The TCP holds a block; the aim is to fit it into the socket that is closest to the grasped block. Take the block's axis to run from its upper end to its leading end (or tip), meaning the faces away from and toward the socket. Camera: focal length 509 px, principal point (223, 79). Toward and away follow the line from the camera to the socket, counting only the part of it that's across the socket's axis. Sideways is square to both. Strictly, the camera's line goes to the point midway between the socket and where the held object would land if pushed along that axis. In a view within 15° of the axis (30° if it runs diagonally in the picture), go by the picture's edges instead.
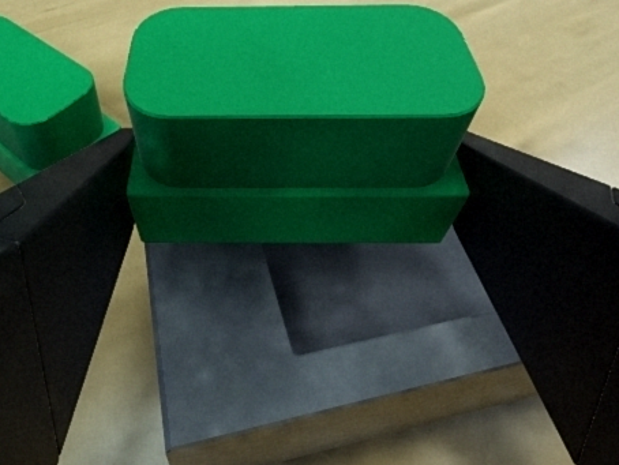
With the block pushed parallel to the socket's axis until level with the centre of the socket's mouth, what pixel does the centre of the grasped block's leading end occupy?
(280, 215)
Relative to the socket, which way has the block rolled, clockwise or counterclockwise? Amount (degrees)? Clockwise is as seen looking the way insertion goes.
Clockwise, 13°
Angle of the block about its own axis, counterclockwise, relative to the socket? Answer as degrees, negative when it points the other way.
-13
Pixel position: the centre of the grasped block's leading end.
(284, 179)
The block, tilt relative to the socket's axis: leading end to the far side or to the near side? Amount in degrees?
Far side, 4°
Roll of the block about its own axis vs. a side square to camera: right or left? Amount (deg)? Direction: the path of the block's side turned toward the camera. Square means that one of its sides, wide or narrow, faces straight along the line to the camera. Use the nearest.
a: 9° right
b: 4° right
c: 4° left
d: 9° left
a
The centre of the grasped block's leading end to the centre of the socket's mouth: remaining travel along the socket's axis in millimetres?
15.1 mm
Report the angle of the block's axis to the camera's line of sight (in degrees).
33°
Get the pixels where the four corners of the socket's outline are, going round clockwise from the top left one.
(254, 220), (486, 177), (569, 293), (293, 356)
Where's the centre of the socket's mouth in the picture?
(403, 254)
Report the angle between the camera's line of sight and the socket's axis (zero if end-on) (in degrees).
34°
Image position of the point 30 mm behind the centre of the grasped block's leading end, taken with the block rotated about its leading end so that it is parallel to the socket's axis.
(297, 83)
